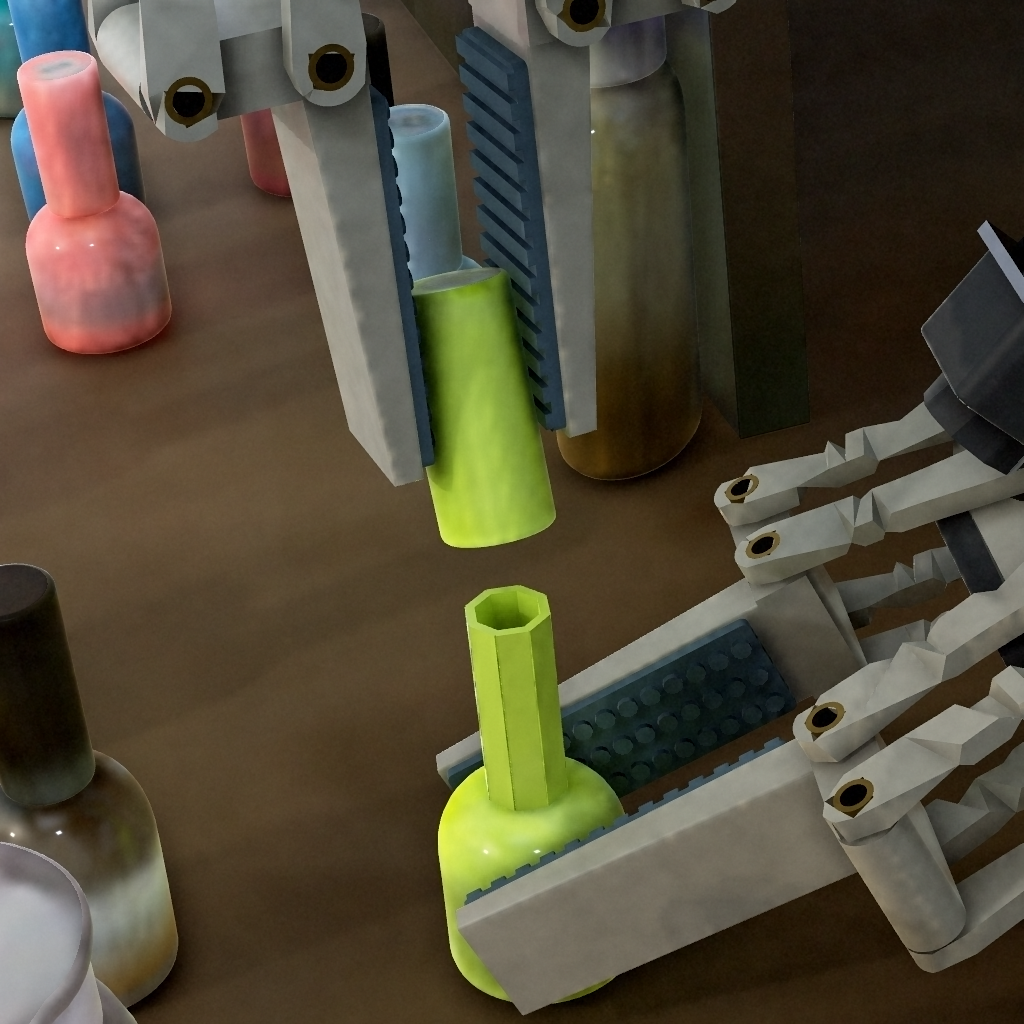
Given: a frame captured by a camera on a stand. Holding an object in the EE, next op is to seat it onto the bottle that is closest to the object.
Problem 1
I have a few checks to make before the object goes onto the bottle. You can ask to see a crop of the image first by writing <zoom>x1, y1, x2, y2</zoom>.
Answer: <zoom>340, 250, 870, 780</zoom>
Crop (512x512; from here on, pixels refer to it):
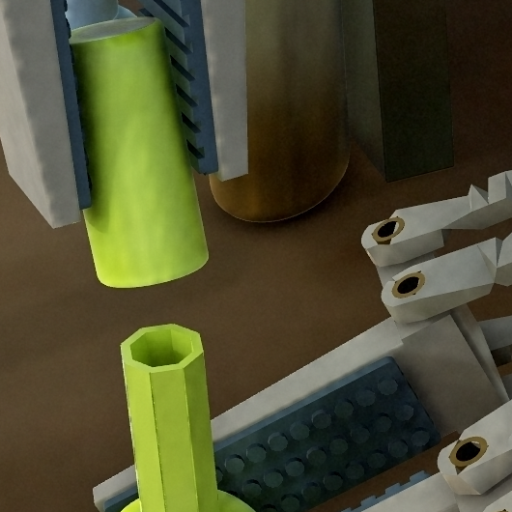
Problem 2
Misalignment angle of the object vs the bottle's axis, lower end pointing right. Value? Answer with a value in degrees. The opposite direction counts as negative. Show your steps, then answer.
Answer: Lower end at (154, 271)
30 mm back along its center line: (113, 74)
If it were straight, that would be at (134, 94)
The difference has a component of 18.4 px left
At about 7.01 px/mm, that's 18.4 / 7.01 = 2.6 mm
Its top leans asin(2.6 / 30) = 5° that way, so its lower end points right
Answer: 5
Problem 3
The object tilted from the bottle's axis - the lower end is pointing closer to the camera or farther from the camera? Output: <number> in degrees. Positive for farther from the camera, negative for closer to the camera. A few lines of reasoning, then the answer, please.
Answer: If it were straight, the object would be seen about 56° from end-on
It's seen about 75° from end-on
Its top leans 75 - 56 = 19° farther from the camera, so its lower end points closer to the camera
Answer: -19
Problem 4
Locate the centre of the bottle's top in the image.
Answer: (161, 347)
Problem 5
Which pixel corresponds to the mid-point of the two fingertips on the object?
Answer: (124, 154)
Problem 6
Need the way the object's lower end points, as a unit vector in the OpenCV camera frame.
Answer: [0.20, 0.95, 0.25]
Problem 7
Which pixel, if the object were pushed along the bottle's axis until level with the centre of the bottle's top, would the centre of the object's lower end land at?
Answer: (162, 345)
